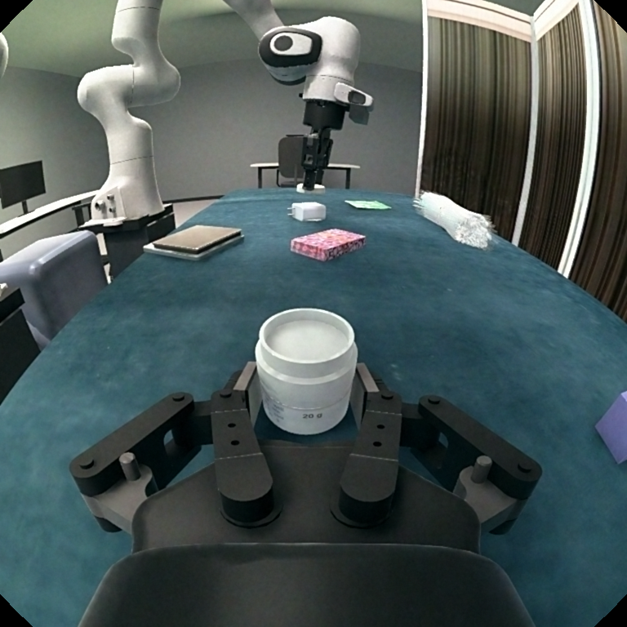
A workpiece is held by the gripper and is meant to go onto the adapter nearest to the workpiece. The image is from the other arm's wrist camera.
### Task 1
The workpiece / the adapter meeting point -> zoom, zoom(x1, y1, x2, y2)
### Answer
zoom(260, 140, 360, 240)
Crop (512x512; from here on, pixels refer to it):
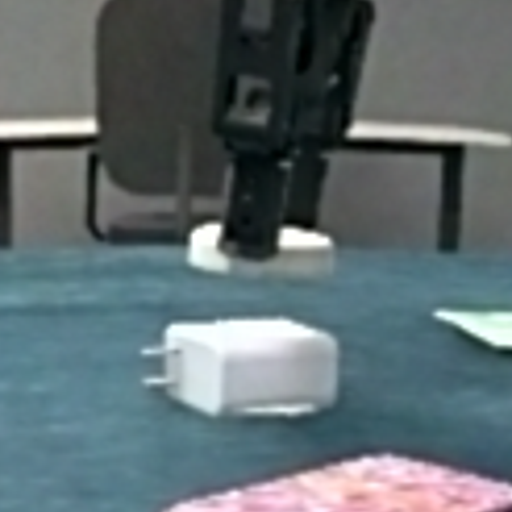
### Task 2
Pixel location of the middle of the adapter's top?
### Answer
(250, 330)
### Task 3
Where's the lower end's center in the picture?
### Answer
(261, 266)
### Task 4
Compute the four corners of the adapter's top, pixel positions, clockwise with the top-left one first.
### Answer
(166, 326), (280, 318), (336, 335), (216, 343)
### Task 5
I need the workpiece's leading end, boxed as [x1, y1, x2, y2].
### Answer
[189, 255, 333, 279]
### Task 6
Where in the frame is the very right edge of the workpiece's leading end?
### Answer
(333, 272)
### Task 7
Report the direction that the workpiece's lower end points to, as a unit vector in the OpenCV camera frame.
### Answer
[-0.08, 0.84, 0.54]
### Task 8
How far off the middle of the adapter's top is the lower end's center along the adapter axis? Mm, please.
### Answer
26 mm
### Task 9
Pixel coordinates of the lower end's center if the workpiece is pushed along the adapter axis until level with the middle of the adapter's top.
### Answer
(259, 332)
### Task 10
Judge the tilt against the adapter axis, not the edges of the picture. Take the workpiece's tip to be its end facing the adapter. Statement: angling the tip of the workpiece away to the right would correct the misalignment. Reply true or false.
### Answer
true
